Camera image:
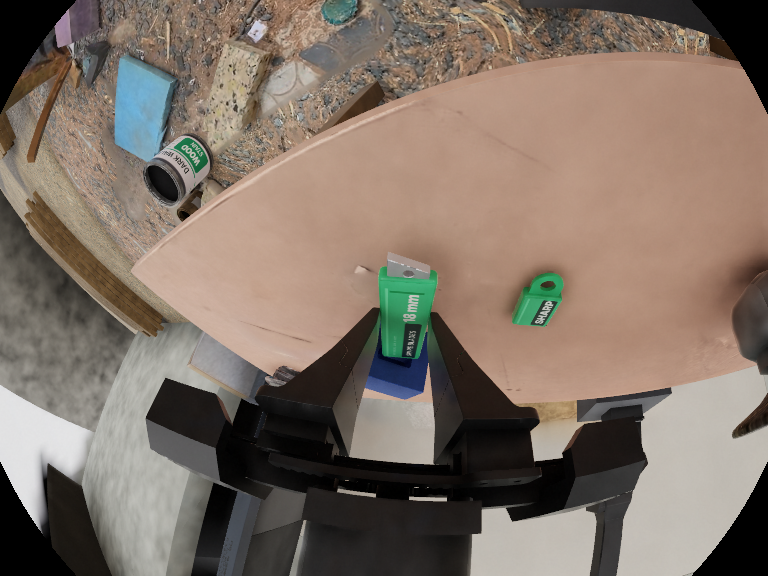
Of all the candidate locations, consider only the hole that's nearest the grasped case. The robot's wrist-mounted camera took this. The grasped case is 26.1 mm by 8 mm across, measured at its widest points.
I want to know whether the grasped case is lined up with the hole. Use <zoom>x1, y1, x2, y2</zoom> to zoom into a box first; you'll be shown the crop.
<zoom>360, 240, 560, 440</zoom>
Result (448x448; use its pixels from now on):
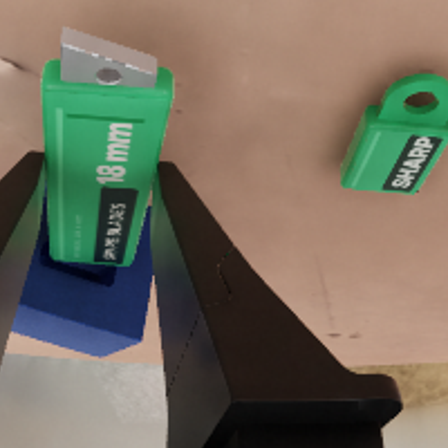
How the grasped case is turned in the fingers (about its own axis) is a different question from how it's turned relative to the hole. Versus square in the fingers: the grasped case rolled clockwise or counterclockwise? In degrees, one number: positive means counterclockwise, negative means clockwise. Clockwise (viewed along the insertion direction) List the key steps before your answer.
Across its leading end, its midline runs from [51, 249] to [132, 256]
Square in the fingers, that would run from [51, 250] to [132, 256]
So it's rolled about 0°
Answer: 0
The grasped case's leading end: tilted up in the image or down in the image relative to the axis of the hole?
down
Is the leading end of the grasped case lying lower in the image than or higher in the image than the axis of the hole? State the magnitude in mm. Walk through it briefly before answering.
Leading end at [91, 253], hole at [78, 264]
Gap along the axis ≈ 11.0 mm
Pushed straight in, it lands at [79, 263]
Its miss has a component of 1.2 px up in the image
Scale that way ≈ 2.88 px/mm
Offset = 1.2 / 2.88 = 0.4 mm
Answer: higher, 0.4 mm
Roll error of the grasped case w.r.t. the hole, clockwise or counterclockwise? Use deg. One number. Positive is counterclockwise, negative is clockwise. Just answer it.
+6
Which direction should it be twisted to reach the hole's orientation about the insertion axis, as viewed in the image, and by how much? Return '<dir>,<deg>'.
clockwise,6
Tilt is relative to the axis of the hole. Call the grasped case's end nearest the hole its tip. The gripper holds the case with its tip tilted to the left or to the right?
The tip is tilted to the right.
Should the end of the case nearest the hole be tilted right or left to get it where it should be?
left
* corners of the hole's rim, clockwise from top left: [43, 239], [117, 264], [112, 288], [37, 263]
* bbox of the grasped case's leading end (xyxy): [51, 239, 132, 267]
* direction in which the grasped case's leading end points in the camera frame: [0.02, 0.56, 0.82]
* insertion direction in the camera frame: [-0.33, 0.49, 0.81]
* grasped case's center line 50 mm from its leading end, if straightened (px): [167, 193]
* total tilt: 20°
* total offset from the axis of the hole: 0.5 mm
